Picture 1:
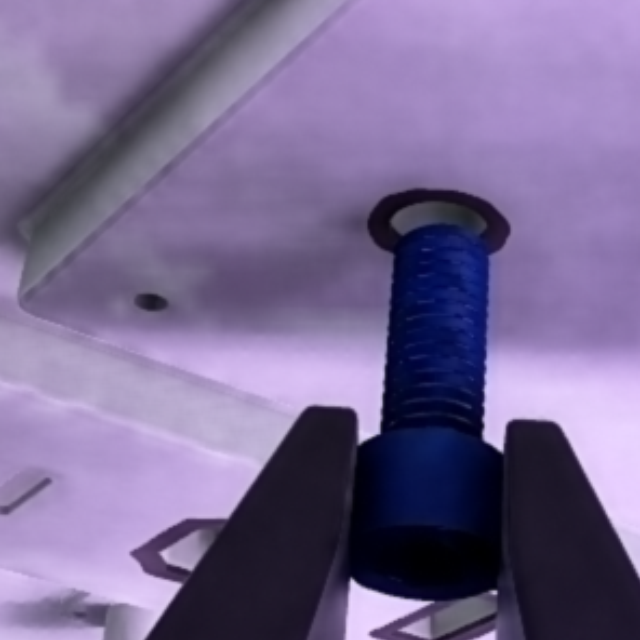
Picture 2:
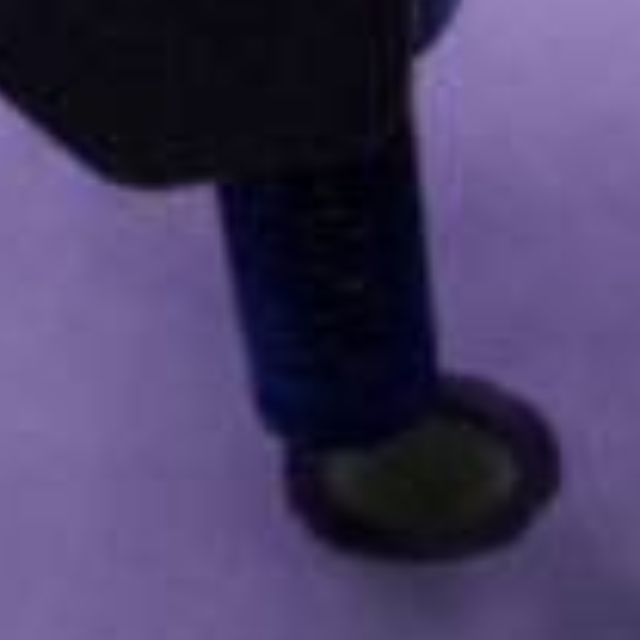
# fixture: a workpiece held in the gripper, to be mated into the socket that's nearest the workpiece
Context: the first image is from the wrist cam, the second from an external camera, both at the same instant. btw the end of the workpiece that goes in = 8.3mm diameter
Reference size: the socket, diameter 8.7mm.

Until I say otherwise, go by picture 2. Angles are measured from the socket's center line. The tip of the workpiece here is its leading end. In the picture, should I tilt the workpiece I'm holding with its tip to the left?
Yes
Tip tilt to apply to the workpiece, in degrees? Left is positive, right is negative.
+3.8°
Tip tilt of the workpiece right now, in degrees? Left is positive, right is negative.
-3.8°
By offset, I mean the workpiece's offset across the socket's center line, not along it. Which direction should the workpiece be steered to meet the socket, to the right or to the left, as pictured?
It should be steered to the right.
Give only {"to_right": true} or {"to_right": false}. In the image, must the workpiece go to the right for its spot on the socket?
{"to_right": true}
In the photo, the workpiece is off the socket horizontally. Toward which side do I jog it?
The right side
